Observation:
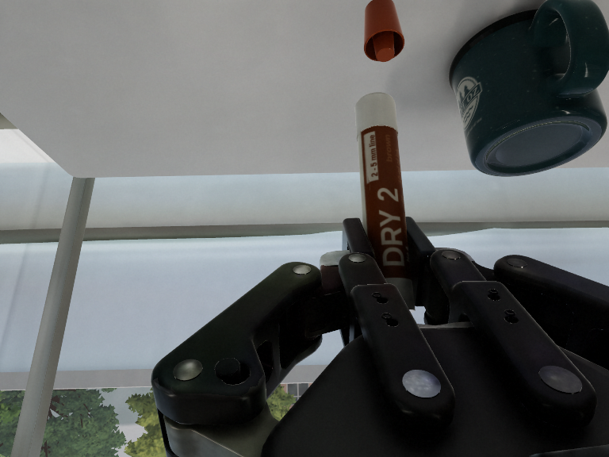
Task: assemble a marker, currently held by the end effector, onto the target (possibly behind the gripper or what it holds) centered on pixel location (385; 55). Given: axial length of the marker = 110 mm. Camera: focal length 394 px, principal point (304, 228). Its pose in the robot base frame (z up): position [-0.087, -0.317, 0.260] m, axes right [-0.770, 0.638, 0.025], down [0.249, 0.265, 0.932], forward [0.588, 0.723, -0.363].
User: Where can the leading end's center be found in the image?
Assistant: (374, 104)
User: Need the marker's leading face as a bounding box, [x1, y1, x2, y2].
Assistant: [354, 91, 394, 116]
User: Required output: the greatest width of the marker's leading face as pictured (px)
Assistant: 41
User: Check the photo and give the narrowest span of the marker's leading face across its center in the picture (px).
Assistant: 25
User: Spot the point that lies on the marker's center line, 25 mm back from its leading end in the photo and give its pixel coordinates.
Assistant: (378, 154)
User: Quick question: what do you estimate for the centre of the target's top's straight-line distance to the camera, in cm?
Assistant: 20.3 cm
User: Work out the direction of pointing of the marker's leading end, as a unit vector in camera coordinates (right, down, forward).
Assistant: [-0.01, -0.94, 0.34]
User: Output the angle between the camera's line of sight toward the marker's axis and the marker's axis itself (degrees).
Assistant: 54
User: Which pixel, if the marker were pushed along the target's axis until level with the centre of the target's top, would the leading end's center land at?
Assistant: (369, 59)
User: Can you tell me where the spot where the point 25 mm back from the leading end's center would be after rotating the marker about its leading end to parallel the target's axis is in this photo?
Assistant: (379, 153)
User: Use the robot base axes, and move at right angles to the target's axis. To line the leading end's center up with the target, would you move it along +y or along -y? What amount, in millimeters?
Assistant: 2.8 mm +y
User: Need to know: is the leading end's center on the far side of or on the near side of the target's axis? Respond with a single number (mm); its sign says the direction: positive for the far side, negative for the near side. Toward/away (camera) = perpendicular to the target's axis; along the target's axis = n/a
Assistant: 0.2
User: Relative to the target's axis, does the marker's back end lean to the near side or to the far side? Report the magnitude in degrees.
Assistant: 1 deg to the far side
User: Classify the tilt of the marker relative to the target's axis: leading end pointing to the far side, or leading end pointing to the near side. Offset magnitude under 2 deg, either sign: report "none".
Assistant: none
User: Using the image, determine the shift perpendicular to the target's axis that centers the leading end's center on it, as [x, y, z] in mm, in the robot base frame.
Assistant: [-6.6, 2.8, 0.0]
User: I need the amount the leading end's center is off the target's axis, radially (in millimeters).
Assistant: 7.2
